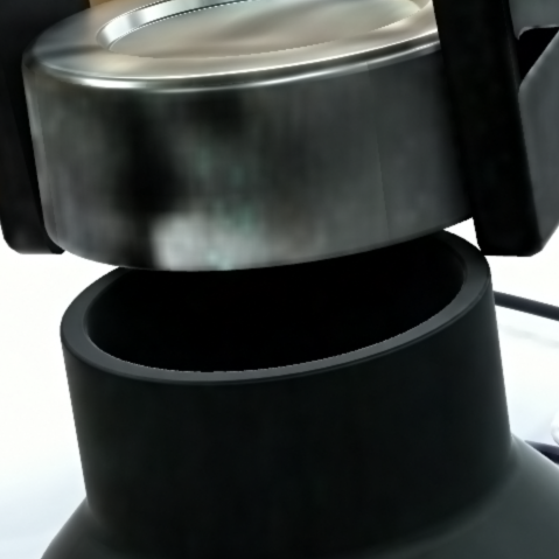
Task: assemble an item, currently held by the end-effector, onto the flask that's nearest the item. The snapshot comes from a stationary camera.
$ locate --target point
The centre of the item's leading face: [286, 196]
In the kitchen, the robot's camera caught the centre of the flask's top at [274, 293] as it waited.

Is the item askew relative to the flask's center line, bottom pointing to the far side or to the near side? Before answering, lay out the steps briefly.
Bottom at [286, 196]
20 mm back along its center line: [264, 30]
If it were straight, that would be at [263, 33]
The difference has a component of 3.0 px to the far side
At about 2.41 px/mm, that's 3.0 / 2.41 = 1.2 mm
Its back end leans asin(1.2 / 20) = 3° that way, so its bottom points to the near side
Answer: Near side

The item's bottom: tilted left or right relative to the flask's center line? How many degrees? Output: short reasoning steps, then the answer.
Bottom at [286, 196]
20 mm back along its center line: [264, 30]
If it were straight, that would be at [263, 33]
The difference has a component of 1.7 px right
At about 8.67 px/mm, that's 1.7 / 8.67 = 0.2 mm
Its back end leans asin(0.2 / 20) = 1° that way, so its bottom points left
Answer: 1° left

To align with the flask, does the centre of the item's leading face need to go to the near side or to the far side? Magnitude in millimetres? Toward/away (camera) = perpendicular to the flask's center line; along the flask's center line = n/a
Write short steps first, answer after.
Bottom at [286, 196], flask at [274, 293]
Gap along the axis ≈ 5.0 mm
Pushed straight on, it lands at [292, 236]
Its miss has a component of 53.7 px to the far side
Scale that way ≈ 3.04 px/mm
Offset = 53.7 / 3.04 = 17.7 mm
Answer: 17.7 mm to the near side

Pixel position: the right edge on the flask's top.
[491, 261]

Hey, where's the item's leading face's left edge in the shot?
[45, 228]

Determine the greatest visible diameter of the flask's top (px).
436

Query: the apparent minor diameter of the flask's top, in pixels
157

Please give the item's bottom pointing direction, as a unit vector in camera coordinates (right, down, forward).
[0.12, 0.97, 0.22]

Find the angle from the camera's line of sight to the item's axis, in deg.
74

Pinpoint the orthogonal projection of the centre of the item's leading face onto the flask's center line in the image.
[268, 251]
